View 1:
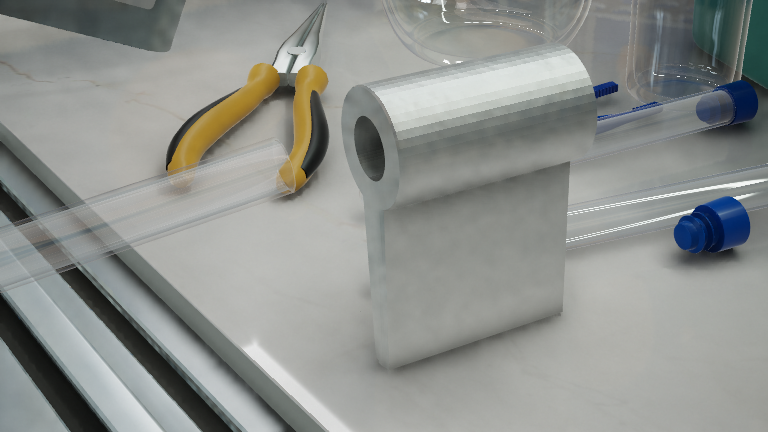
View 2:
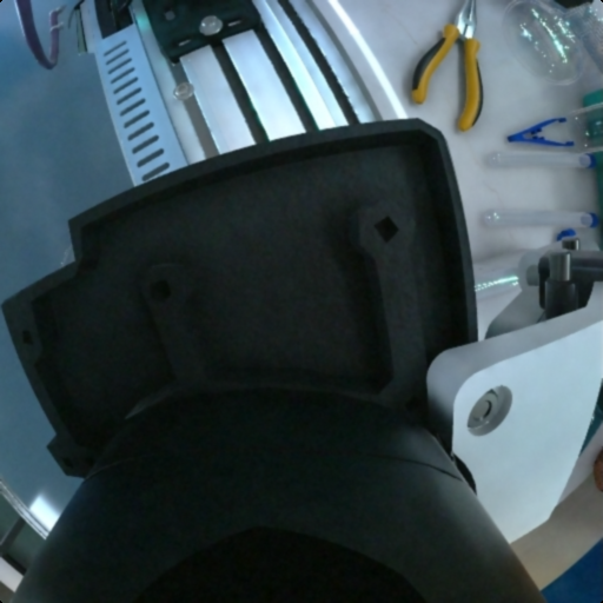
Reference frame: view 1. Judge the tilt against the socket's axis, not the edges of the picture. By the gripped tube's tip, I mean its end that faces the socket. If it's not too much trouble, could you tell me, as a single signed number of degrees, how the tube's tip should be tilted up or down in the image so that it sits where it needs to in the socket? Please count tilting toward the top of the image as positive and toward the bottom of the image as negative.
-4.7°
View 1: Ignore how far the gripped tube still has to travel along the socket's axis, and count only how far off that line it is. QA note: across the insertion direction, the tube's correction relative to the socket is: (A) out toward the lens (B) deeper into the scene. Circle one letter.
A
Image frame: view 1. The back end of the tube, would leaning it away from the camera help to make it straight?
No
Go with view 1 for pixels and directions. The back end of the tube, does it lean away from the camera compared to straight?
Yes
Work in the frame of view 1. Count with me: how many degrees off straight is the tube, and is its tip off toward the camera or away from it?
4.0 degrees, toward the camera.
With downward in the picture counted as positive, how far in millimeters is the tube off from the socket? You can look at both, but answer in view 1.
-1 mm
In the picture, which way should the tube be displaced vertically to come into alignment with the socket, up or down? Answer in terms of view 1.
Down
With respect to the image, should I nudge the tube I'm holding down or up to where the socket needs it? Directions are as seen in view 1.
down
